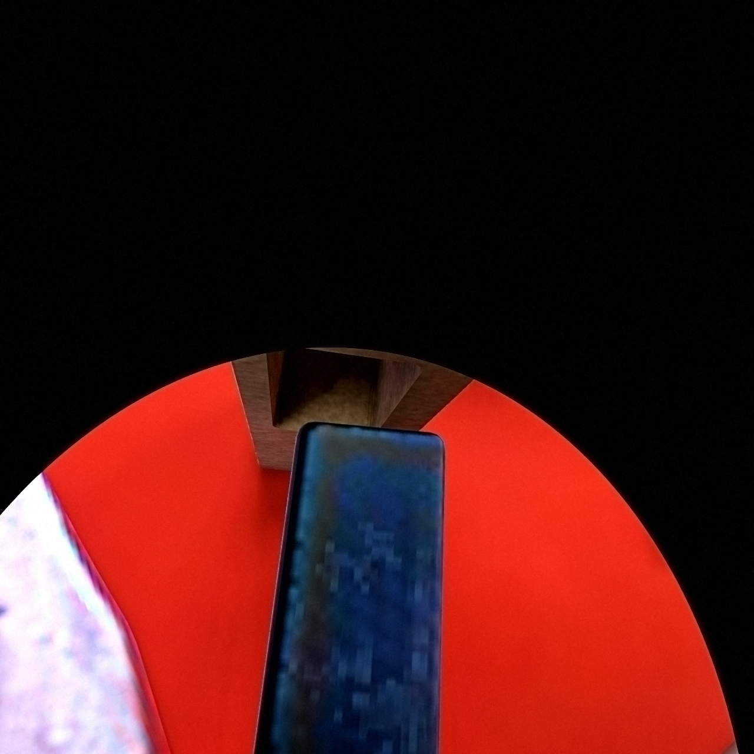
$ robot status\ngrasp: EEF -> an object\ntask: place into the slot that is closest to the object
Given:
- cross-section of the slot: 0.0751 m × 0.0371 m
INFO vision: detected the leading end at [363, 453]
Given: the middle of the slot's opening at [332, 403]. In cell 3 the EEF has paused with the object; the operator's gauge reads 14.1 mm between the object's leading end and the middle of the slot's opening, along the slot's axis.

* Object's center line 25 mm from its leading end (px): [356, 543]
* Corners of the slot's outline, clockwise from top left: [265, 342], [426, 365], [371, 439], [272, 428]
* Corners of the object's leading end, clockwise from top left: [301, 416], [444, 430], [401, 475], [313, 468]
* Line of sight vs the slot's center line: 72 degrees
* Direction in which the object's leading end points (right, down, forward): [0.07, -0.93, 0.35]
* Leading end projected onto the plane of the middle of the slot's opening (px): [367, 408]
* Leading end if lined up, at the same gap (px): [327, 449]
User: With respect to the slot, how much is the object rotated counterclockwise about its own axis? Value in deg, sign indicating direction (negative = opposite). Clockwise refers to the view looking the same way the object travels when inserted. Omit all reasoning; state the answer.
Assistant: 5
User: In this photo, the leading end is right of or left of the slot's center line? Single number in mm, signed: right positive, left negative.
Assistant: 10.8
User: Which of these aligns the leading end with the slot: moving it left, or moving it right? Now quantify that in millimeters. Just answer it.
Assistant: 10.8 mm left
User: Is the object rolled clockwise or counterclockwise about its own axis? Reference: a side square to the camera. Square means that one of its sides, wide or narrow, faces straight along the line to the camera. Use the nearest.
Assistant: Clockwise
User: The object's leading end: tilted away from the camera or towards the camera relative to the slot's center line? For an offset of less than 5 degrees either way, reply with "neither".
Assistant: neither
